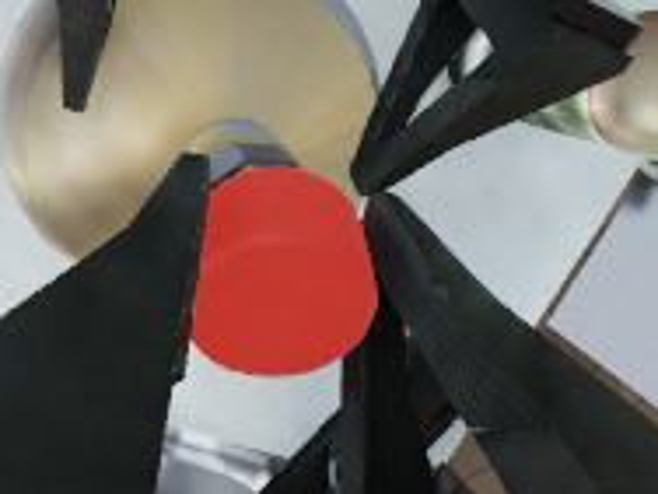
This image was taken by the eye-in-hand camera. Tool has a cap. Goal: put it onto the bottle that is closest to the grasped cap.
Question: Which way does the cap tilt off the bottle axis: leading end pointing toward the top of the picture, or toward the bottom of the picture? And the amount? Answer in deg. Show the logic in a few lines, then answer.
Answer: Leading end at (274, 236)
20 mm back along its center line: (278, 314)
If it were straight, that would be at (303, 280)
The difference has a component of 33.7 px toward the bottom of the picture
At about 5.87 px/mm, that's 33.7 / 5.87 = 5.7 mm
Its back end leans asin(5.7 / 20) = 17° that way, so its leading end points toward the top of the picture
Answer: Up, 17 degrees
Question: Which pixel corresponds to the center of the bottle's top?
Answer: (263, 221)
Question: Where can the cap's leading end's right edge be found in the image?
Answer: (359, 237)
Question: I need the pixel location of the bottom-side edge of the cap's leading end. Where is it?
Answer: (275, 299)
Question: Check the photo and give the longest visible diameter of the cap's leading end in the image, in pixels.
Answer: 170 px
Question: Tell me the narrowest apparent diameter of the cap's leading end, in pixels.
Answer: 135 px
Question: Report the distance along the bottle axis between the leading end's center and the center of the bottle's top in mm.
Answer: 7.7 mm
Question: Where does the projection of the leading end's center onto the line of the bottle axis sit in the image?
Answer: (271, 235)
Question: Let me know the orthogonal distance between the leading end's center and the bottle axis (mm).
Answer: 0.6 mm
